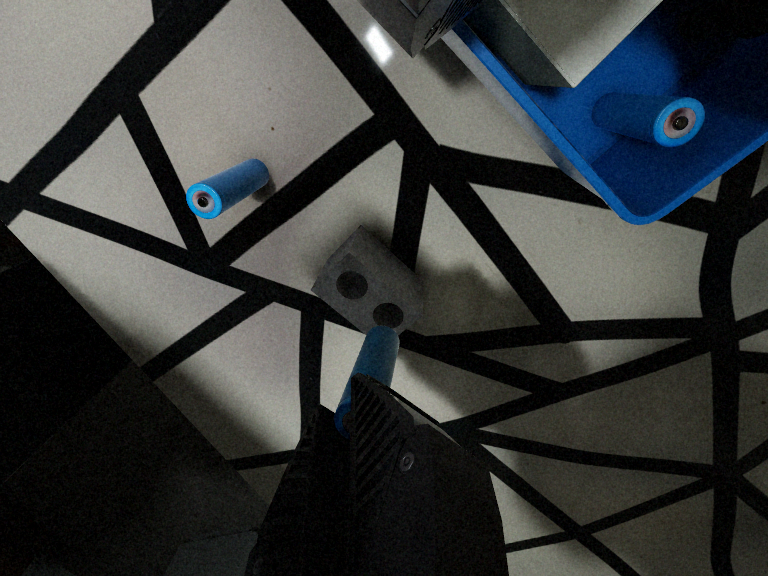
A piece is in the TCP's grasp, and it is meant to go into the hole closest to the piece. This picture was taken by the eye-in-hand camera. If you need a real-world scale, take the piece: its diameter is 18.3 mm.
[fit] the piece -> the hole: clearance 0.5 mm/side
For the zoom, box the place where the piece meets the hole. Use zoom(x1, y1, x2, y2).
zoom(300, 260, 470, 430)
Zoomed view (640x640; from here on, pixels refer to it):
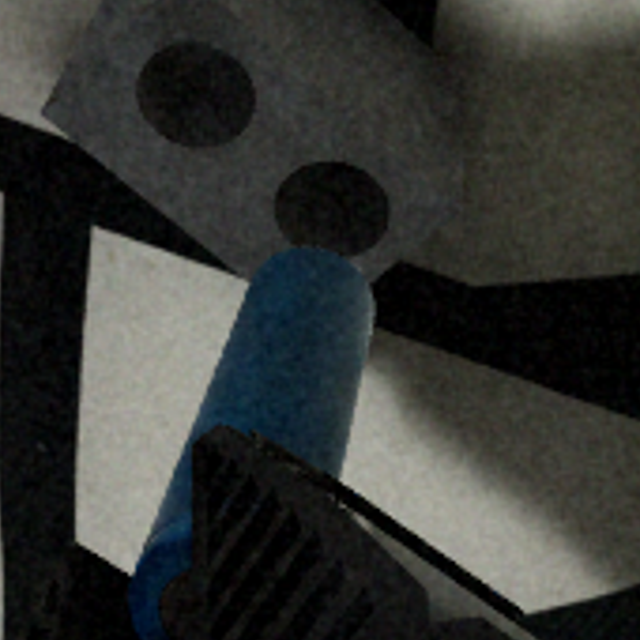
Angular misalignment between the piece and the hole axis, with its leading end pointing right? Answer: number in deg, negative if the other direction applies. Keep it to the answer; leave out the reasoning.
3
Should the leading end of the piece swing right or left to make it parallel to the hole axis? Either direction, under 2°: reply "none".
Left
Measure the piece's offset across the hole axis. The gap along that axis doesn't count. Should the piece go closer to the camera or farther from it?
Farther
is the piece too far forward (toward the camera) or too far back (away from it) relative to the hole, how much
too far forward, 7 mm
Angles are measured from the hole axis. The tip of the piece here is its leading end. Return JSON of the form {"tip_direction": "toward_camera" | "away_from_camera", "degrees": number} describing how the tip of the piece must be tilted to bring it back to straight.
{"tip_direction": "toward_camera", "degrees": 9}
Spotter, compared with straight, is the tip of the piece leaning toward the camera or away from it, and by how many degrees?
Away from the camera, 9°
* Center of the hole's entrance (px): (331, 211)
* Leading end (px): (310, 303)
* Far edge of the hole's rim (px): (323, 258)
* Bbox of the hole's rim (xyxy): [274, 161, 390, 259]
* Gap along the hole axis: 35 mm
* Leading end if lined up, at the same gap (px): (310, 344)
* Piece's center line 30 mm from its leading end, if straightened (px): (286, 450)
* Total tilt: 10°
